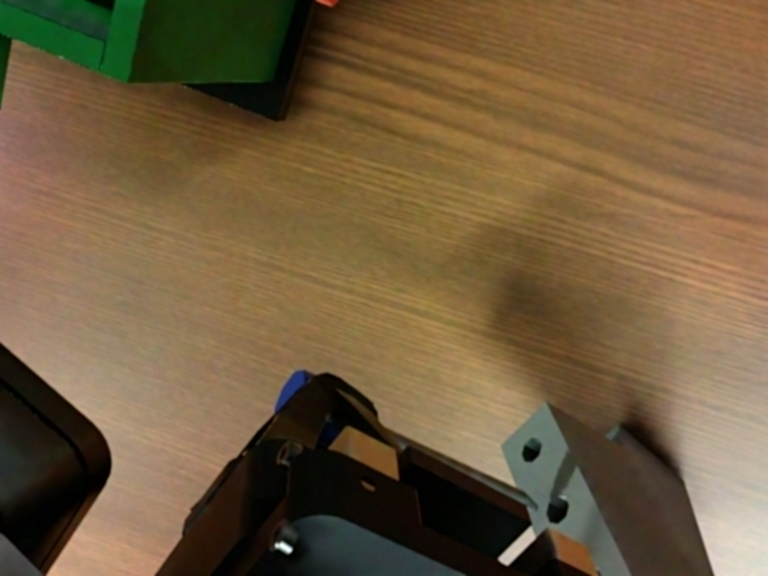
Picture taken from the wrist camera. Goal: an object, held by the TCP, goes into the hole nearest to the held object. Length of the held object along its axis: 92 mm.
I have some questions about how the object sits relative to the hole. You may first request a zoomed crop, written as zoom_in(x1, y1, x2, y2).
zoom_in(500, 460, 600, 560)
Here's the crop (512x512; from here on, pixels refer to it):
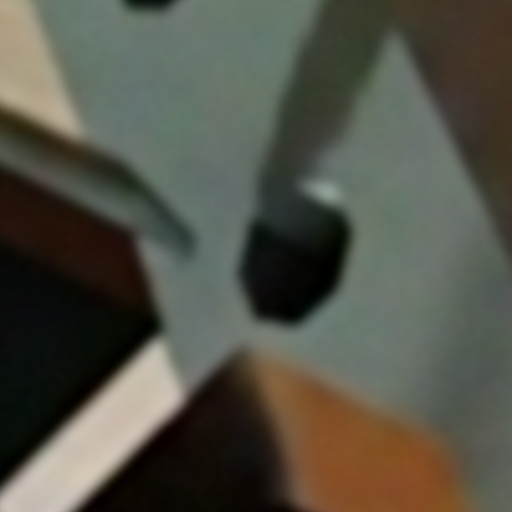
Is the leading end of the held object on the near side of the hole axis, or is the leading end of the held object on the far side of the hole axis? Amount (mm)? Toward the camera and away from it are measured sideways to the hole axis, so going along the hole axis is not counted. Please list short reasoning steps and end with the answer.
Leading end at (184, 249), hole at (294, 254)
Gap along the axis ≈ 4.4 mm
Pushed straight in, it lands at (233, 274)
Its miss has a component of 47.5 px to the far side
Scale that way ≈ 11.5 px/mm
Offset = 47.5 / 11.5 = 4.1 mm
=> far side, 4.1 mm
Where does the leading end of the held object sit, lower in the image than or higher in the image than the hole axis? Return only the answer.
lower
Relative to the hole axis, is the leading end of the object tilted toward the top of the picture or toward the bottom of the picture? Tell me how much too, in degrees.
up, 2°
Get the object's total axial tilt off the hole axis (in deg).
3°
